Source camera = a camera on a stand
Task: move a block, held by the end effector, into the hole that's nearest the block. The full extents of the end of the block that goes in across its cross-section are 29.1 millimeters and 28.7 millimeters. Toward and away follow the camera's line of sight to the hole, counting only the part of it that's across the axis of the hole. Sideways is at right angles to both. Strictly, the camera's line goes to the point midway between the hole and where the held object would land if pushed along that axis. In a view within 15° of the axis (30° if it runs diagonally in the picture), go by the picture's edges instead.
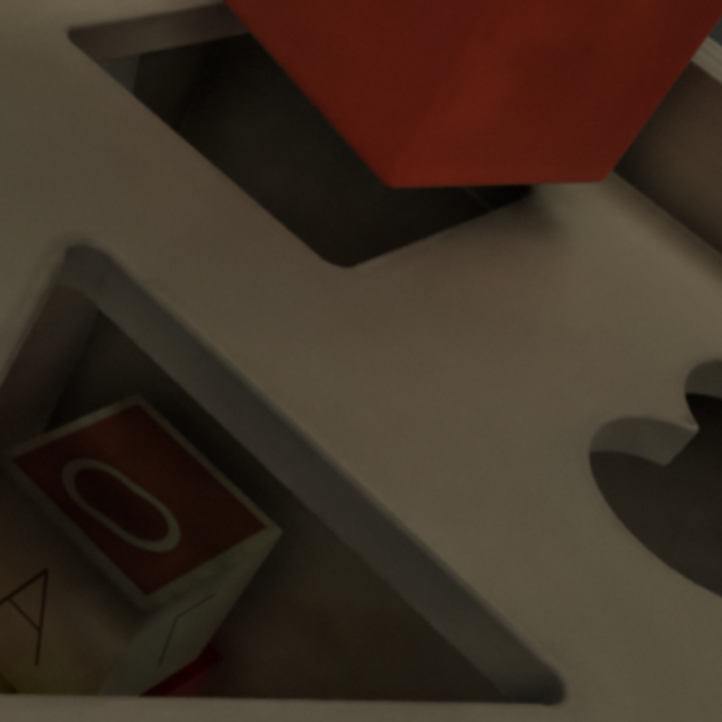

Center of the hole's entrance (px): (308, 114)
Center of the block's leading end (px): (409, 93)
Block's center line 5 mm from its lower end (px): (438, 43)
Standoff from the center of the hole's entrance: 4.3 mm
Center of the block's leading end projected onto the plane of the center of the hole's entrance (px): (386, 134)
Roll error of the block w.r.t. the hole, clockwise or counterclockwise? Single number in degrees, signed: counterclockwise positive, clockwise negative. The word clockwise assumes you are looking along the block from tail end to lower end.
-15.4
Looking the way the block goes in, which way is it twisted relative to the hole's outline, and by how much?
Clockwise, 15.4°
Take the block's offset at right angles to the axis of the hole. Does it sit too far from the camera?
Yes.
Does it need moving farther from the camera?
No.
